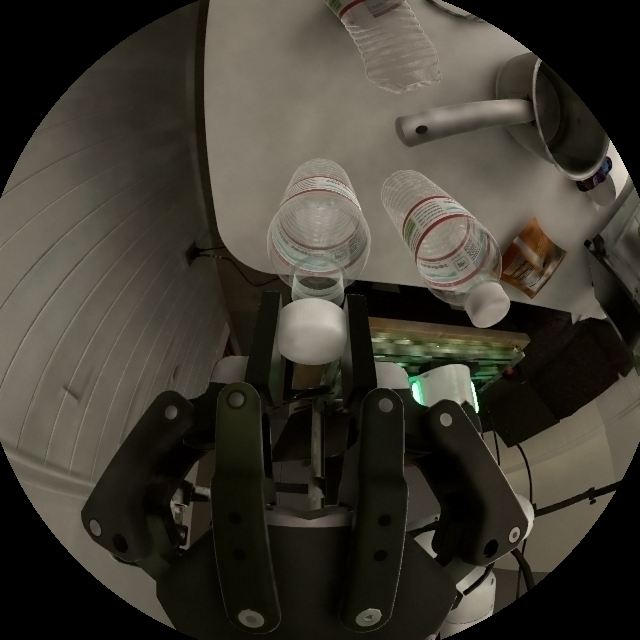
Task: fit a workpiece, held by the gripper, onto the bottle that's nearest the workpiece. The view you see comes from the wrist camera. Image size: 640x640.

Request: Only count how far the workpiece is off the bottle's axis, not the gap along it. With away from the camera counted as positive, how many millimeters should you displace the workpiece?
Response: 2 mm
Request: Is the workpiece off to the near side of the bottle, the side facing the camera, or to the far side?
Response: near
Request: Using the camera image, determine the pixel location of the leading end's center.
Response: [312, 323]
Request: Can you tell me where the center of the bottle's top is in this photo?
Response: [318, 281]
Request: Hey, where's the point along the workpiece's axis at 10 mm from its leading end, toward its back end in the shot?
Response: [311, 344]
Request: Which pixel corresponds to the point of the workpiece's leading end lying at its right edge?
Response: [347, 324]
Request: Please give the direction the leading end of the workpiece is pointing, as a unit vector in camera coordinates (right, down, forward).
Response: [0.00, -0.75, 0.67]
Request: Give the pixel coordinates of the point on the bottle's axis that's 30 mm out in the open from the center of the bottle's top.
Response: [316, 329]
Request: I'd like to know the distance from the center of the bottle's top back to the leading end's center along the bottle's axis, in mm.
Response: 29
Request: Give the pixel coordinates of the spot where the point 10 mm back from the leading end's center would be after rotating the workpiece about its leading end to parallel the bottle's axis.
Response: [311, 344]
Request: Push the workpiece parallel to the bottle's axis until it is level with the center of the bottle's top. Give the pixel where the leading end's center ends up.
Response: [314, 277]
